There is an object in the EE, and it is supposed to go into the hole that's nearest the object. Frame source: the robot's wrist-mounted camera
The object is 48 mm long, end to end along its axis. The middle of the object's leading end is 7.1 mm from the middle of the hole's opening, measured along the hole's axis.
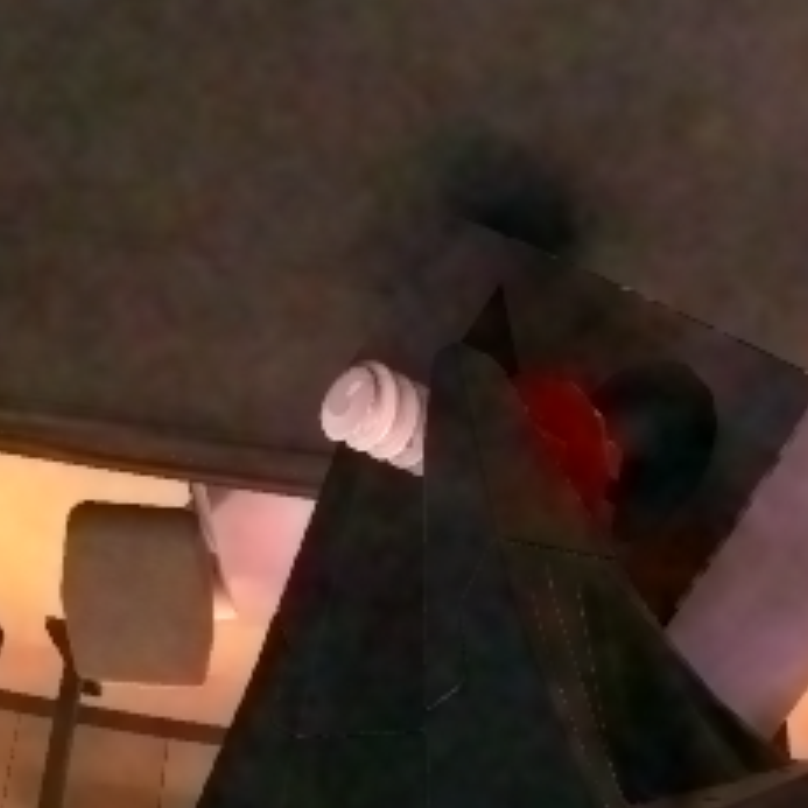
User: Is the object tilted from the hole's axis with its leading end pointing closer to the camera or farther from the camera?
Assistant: Farther

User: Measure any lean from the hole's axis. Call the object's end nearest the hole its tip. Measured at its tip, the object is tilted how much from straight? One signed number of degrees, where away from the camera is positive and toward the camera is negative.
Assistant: +12°

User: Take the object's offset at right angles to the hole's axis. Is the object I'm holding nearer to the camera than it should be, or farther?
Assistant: It's farther than it should be.

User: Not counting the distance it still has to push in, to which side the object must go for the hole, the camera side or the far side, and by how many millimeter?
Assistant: To the camera side, 2 mm.

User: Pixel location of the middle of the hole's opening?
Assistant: (629, 449)

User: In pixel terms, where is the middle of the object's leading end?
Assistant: (555, 492)

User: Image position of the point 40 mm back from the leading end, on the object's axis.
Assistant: (392, 417)

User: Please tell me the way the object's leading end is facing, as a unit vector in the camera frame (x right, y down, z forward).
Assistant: [0.59, 0.32, 0.74]

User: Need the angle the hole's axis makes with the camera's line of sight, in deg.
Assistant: 46°

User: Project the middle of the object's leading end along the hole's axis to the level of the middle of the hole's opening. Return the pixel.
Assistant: (582, 508)
